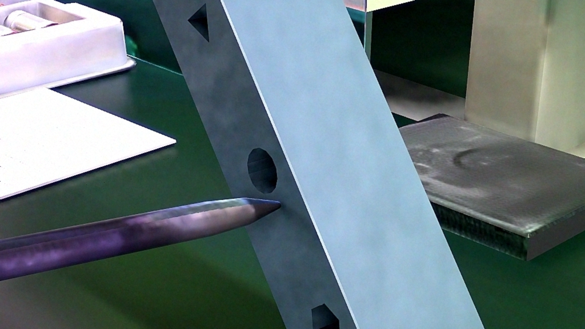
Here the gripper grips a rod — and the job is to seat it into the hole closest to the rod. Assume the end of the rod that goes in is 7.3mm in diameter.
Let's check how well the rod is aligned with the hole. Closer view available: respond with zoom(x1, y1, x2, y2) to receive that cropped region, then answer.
zoom(160, 110, 350, 300)
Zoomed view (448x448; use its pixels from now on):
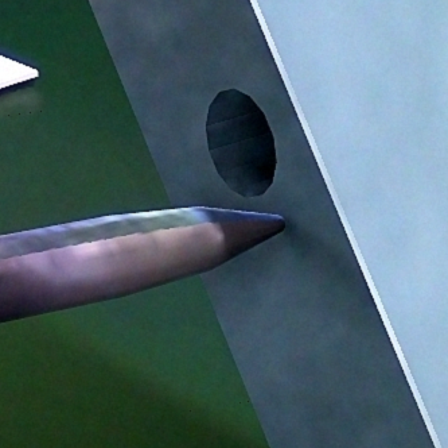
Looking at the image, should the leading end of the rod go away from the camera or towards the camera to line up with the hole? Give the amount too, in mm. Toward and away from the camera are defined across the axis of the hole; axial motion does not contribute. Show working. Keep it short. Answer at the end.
Leading end at (279, 223), hole at (240, 143)
Gap along the axis ≈ 0.5 mm
Pushed straight in, it lands at (282, 222)
Its miss has a component of 16.7 px towards the camera
Scale that way ≈ 5.32 px/mm
Offset = 16.7 / 5.32 = 3.1 mm
Answer: away, 3.1 mm
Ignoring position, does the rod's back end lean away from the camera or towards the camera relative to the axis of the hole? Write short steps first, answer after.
If it were straight, the rod would be seen about 54° from end-on
It's seen about 45° from end-on
Its back end leans 54 - 45 = 9° towards the camera, so its leading end points away from the camera
Answer: towards
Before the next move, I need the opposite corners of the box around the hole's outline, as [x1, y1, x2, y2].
[206, 89, 275, 197]
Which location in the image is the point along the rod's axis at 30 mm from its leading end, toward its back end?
(72, 265)
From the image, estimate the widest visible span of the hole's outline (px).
113 px
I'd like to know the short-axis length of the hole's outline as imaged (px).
65 px
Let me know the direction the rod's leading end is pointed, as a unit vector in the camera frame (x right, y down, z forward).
[0.69, -0.12, 0.71]
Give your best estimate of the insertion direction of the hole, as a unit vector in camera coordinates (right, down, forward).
[0.77, -0.23, 0.60]
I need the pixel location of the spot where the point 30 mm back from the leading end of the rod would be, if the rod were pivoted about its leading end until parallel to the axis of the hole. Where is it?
(52, 296)
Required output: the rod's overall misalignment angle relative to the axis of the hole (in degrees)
10°
